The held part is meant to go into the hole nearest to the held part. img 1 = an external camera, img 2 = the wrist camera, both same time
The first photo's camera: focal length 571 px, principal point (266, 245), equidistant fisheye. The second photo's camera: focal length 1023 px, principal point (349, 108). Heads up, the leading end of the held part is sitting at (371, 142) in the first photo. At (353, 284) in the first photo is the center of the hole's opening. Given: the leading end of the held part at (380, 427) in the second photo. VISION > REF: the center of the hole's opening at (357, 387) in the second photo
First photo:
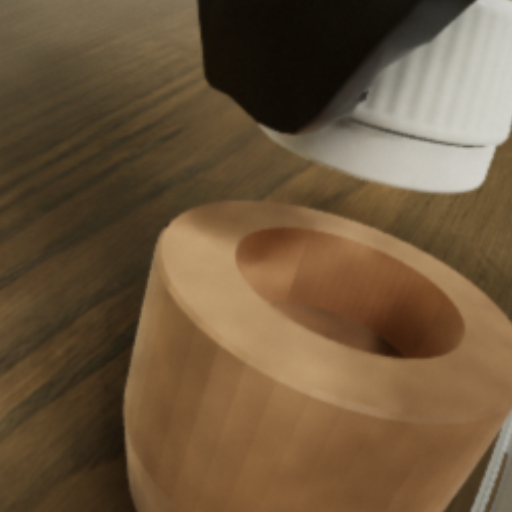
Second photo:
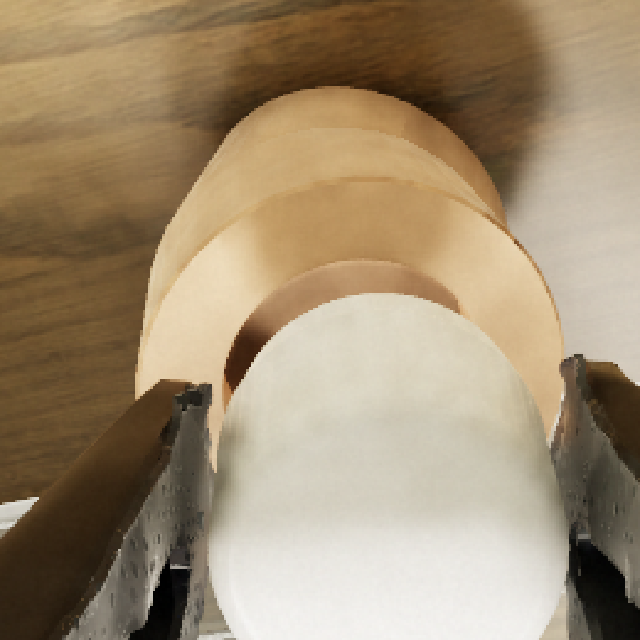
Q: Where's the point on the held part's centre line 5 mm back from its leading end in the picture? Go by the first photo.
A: (382, 104)

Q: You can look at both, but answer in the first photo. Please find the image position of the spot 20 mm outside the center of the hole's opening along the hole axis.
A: (409, 138)

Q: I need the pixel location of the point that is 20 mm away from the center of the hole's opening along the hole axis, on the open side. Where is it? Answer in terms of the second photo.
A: (386, 483)

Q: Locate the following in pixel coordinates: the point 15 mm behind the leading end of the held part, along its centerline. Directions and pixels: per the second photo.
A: (386, 519)

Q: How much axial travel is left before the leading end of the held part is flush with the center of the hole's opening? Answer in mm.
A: 18 mm

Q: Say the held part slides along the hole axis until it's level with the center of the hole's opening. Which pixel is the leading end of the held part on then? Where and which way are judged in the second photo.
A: (354, 349)

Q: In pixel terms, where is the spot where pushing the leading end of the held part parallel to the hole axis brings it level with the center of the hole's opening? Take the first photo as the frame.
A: (326, 266)

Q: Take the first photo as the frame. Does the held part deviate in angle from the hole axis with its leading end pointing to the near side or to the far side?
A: Far side

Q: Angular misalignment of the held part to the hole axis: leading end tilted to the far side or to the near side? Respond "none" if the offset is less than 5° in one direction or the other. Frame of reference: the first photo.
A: Far side

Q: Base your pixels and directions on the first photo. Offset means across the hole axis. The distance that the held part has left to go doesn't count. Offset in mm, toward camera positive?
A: -2 mm

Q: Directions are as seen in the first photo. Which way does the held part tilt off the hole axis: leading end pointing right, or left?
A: Right

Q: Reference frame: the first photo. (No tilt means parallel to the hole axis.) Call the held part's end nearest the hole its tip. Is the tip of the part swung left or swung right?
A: It's swung right.

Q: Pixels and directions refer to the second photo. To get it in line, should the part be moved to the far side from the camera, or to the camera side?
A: To the far side from the camera, 5 mm.
